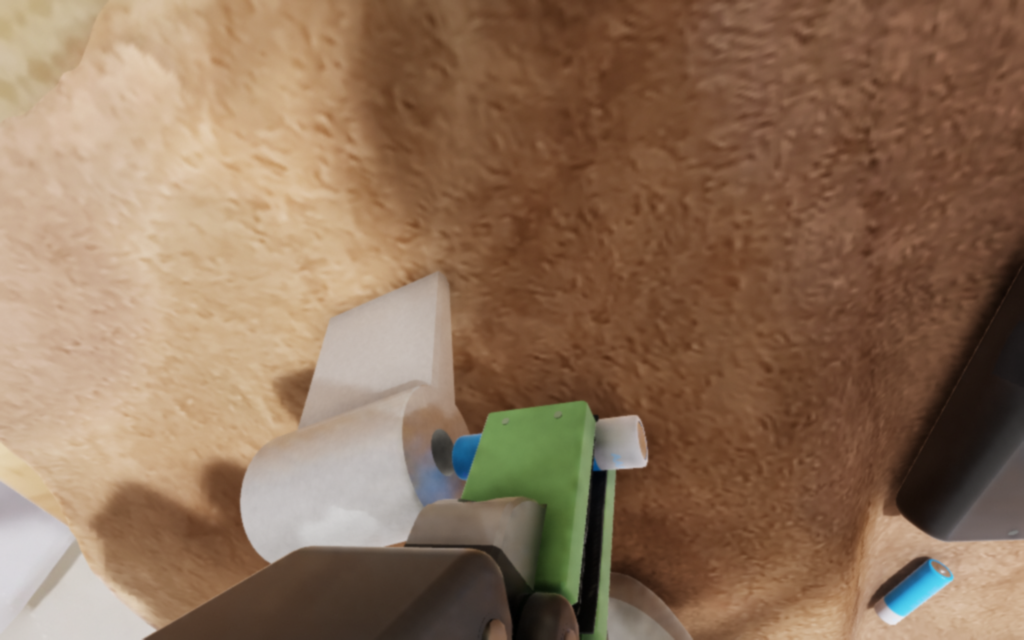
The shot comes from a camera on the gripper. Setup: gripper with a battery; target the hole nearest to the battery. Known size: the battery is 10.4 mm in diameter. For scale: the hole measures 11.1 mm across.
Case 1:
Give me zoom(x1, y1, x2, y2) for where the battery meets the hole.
zoom(390, 400, 490, 500)
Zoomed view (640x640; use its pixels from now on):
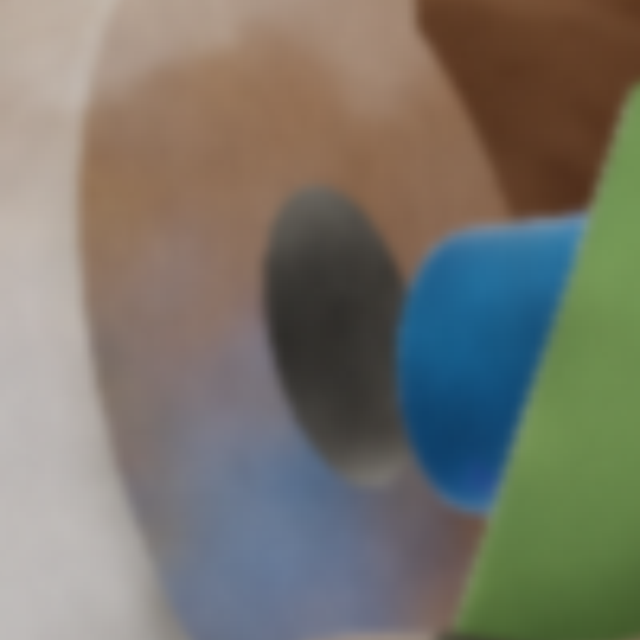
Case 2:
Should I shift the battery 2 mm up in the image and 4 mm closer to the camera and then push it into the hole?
No. Swing the battery's back end 9° up in the image and 6° farther from the camera, pivoting on its leading end. Then make that move, and push it straight in.
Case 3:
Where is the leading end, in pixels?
[441, 373]
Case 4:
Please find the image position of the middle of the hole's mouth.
[346, 333]
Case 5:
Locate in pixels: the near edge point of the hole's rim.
[271, 353]
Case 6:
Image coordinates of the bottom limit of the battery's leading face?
[457, 511]
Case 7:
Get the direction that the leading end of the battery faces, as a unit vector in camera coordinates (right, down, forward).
[-0.89, 0.21, 0.40]
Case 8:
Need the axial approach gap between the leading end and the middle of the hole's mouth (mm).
2
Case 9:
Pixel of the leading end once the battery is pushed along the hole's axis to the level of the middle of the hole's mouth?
[407, 383]
